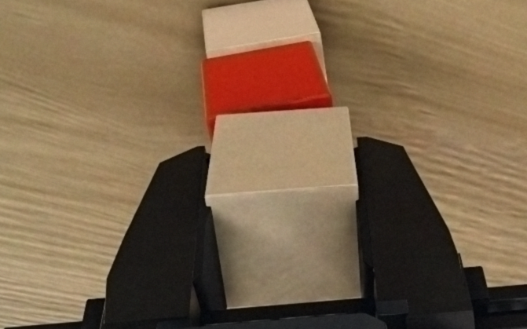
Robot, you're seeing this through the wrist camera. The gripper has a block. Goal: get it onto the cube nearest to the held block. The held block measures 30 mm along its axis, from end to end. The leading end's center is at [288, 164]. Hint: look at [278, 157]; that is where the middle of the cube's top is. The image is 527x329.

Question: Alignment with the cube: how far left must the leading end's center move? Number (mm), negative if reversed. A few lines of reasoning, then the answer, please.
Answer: Leading end at [288, 164], cube at [278, 157]
Gap along the axis ≈ 6.2 mm
Pushed straight on, it lands at [285, 150]
Its miss has a component of 7.9 px right
Scale that way ≈ 4.21 px/mm
Offset = 7.9 / 4.21 = 1.9 mm
Final answer: 1.9

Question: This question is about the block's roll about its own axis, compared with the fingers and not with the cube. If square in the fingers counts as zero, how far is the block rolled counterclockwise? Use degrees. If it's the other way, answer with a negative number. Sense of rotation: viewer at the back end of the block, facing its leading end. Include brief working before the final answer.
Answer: Across its leading end, its midline runs from [225, 169] to [350, 160]
Square in the fingers, that would run from [225, 169] to [350, 160]
So it's rolled about 0°
Final answer: 0

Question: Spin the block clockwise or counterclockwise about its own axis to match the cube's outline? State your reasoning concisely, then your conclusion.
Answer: Across its leading end, its midline runs from [225, 169] to [350, 160]
Matched to the cube, that would run from [225, 172] to [350, 156]
So it's rolled about 4° clockwise
Final answer: Counterclockwise

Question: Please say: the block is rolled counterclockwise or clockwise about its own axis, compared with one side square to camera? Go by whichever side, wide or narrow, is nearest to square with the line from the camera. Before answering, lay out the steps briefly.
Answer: Across its leading end, its midline runs from [225, 169] to [350, 160]
Square to the camera, that would run from [224, 164] to [350, 164]
So it's rolled about 5° counterclockwise
Final answer: Counterclockwise

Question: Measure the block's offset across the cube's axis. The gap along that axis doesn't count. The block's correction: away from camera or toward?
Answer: Away from the camera.

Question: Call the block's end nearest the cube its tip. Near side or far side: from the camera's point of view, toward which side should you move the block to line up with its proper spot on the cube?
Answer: Far side

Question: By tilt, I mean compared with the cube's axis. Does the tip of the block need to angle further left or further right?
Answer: Further left

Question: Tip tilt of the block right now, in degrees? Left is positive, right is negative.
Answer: -7°
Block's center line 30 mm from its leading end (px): [288, 249]
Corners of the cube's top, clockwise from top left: [202, 117], [332, 93], [345, 192], [228, 215]
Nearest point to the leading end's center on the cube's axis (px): [281, 171]
